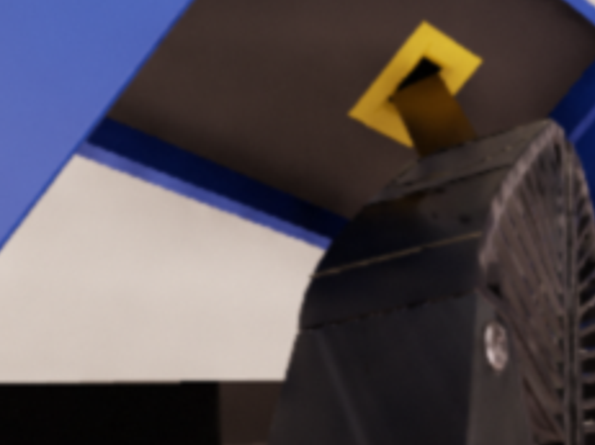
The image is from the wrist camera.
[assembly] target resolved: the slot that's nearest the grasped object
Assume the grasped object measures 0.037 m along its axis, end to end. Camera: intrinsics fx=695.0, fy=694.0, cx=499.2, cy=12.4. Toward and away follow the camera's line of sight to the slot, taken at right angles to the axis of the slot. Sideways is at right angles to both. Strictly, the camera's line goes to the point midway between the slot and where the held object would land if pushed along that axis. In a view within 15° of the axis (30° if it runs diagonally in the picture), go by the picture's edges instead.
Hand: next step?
Roll the grasped object 31° counterclockwise, as seen from its tail end. Then push it straight in.

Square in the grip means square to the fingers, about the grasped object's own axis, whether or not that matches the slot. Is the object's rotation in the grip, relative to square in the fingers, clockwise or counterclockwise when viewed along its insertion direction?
Clockwise

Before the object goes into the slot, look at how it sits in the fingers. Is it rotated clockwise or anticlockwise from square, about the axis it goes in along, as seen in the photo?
It's rotated clockwise from square.

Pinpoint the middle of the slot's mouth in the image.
(416, 87)

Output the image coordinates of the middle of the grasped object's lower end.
(417, 91)

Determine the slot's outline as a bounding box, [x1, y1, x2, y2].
[382, 53, 450, 120]

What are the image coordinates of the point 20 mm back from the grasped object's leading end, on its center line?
(446, 143)

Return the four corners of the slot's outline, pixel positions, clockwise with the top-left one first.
(425, 53), (450, 69), (409, 120), (382, 105)

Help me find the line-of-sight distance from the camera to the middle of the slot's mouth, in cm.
15.3 cm

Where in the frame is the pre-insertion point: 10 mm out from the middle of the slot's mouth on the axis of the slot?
(430, 111)

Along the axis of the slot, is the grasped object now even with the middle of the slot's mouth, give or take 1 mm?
yes

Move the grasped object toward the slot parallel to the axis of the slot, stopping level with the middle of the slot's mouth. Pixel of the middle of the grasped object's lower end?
(416, 89)
